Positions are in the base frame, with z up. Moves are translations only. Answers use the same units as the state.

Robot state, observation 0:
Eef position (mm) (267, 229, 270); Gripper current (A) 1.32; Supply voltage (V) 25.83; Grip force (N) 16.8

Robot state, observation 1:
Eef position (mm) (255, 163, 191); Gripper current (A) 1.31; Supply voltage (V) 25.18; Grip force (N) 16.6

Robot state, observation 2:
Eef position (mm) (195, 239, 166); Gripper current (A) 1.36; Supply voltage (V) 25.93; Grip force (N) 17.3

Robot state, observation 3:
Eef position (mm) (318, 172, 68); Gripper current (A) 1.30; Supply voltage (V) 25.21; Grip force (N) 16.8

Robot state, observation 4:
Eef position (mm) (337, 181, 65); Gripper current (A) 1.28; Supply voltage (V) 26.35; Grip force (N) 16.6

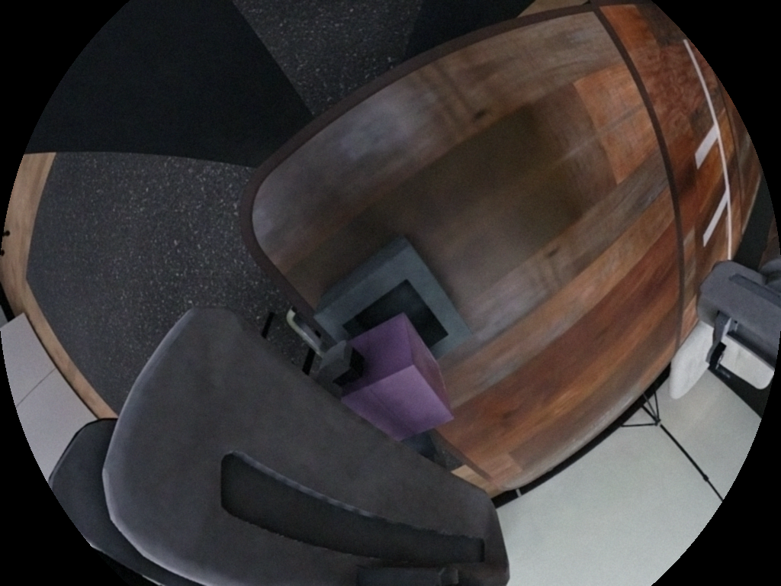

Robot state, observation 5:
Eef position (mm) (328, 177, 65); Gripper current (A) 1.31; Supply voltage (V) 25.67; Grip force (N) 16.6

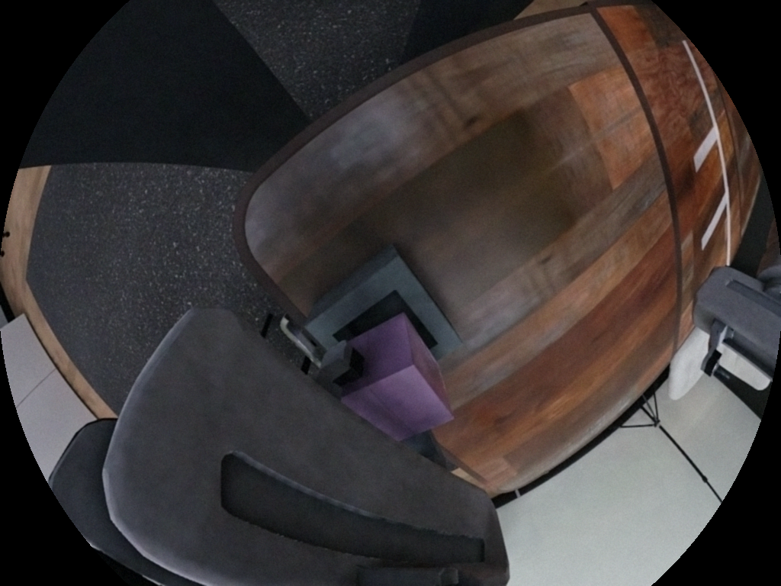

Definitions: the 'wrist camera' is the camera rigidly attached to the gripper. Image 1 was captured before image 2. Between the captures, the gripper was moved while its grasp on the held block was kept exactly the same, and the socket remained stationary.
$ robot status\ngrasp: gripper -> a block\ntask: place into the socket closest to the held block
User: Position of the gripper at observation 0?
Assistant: (267, 229, 270)
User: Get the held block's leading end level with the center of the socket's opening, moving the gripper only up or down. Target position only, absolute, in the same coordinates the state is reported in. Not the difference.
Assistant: (328, 177, 60)
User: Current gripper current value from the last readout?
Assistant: 1.31 A
